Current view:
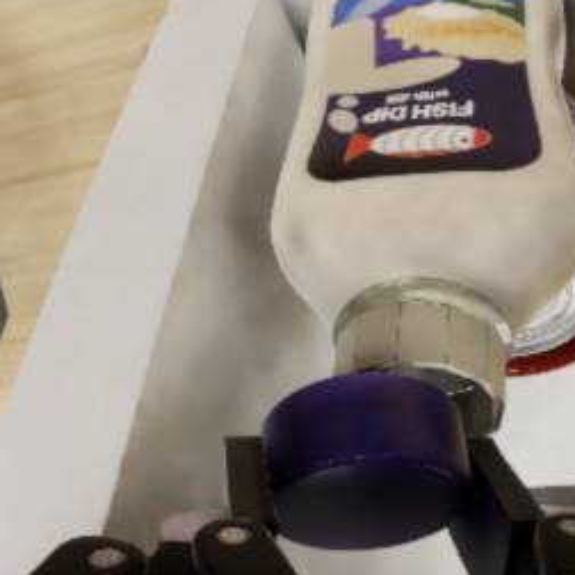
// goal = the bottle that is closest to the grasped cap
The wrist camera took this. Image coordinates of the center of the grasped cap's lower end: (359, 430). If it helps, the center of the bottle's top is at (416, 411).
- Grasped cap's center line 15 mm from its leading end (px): (366, 498)

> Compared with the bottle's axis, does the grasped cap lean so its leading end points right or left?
Left

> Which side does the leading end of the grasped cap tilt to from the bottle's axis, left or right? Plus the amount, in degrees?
Left, 10.9°

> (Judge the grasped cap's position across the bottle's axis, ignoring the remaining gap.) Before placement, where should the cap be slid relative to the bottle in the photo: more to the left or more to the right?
It should be slid more to the right.

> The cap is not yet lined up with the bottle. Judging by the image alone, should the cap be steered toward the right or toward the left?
Toward the right
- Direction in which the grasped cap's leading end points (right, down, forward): [-0.03, -0.83, 0.56]
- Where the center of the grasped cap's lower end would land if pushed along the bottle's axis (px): (362, 399)

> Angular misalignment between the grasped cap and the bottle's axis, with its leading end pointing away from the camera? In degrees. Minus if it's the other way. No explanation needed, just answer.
1.4
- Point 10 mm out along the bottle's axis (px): (413, 454)
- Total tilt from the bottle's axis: 11.0°
